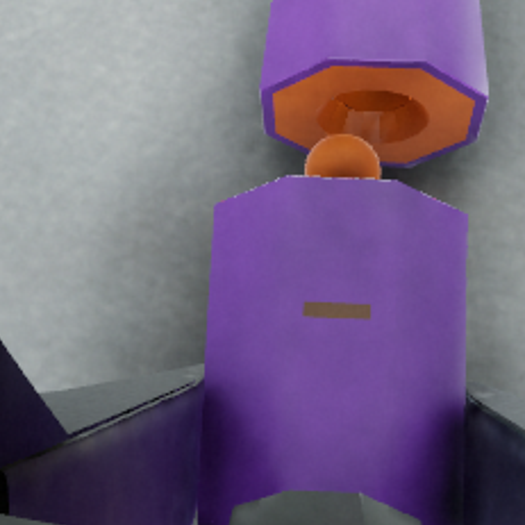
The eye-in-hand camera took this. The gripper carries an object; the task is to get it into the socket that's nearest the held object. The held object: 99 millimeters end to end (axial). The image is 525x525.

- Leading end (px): (343,138)
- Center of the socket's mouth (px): (372,117)
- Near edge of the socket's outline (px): (374,90)
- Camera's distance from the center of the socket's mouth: 16.2 cm
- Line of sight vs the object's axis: 61 degrees
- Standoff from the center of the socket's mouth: 5 mm
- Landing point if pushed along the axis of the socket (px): (345,107)
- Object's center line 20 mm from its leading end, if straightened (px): (339,264)
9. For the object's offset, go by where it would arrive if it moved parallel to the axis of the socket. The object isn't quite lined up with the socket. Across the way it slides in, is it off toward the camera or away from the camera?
toward
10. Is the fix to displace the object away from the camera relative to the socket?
Yes
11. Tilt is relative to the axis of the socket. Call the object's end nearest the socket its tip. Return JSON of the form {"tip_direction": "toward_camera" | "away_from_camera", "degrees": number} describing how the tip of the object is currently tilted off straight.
{"tip_direction": "away_from_camera", "degrees": 2}
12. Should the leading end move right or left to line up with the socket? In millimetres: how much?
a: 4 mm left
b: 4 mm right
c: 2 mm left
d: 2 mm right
b
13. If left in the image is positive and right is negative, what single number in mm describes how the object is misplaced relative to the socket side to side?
+4 mm
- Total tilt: 2 degrees
